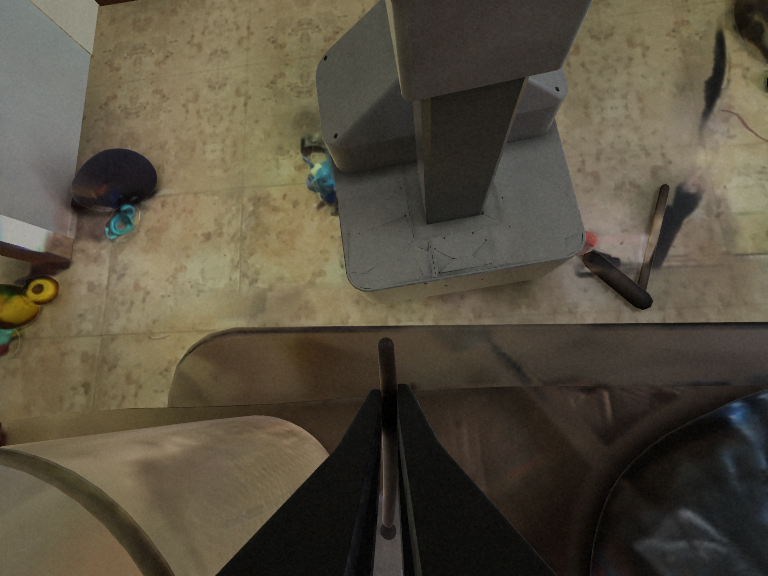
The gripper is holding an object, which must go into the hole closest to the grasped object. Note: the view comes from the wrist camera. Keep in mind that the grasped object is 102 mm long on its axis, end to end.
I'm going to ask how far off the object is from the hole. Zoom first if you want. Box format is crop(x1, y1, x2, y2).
crop(340, 470, 440, 570)
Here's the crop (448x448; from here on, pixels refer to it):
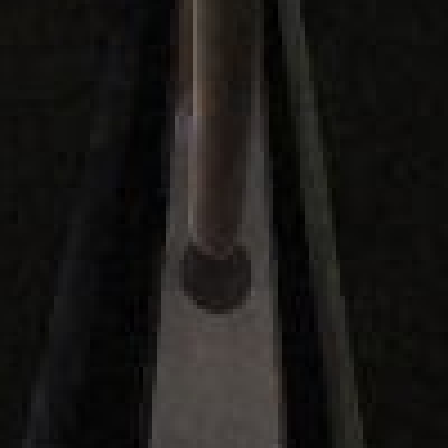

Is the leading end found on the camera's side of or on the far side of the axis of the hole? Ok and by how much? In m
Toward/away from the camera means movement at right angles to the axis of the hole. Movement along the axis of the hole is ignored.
Camera's side, 0.0019 m

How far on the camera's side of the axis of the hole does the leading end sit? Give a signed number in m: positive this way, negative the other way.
0.0019

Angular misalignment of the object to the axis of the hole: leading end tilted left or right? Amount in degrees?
Left, 1 deg
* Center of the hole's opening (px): (216, 273)
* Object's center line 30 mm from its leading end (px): (214, 67)
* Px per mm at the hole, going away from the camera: 11.4
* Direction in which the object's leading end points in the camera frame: [0.01, 0.83, 0.56]
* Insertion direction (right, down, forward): [0.03, 0.82, 0.58]
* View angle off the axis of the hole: 21 deg
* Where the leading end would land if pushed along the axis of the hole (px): (219, 294)
